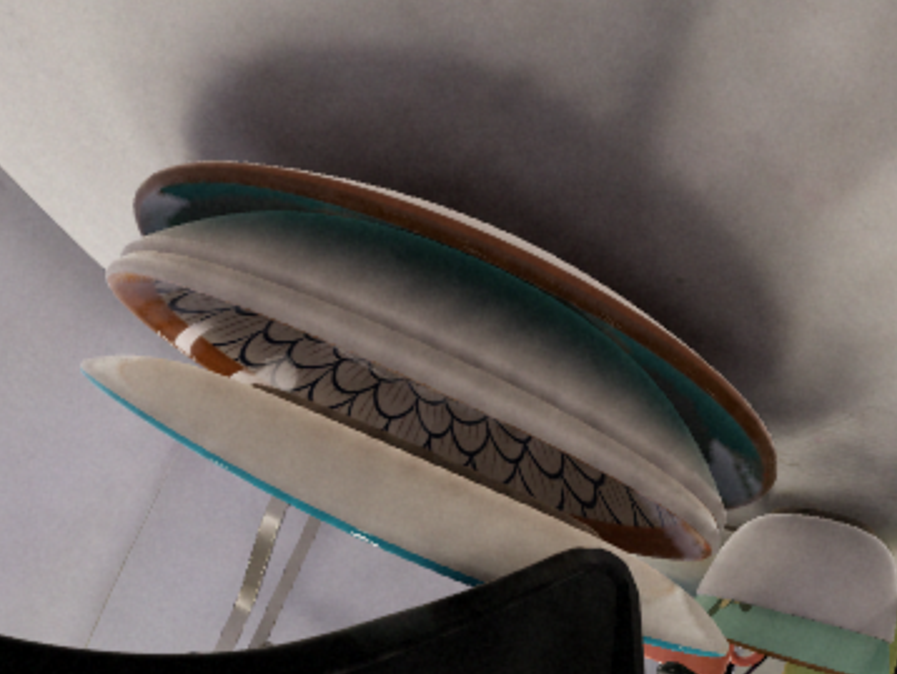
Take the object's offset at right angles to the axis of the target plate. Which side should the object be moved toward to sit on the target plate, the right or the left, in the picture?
left
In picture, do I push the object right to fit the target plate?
No
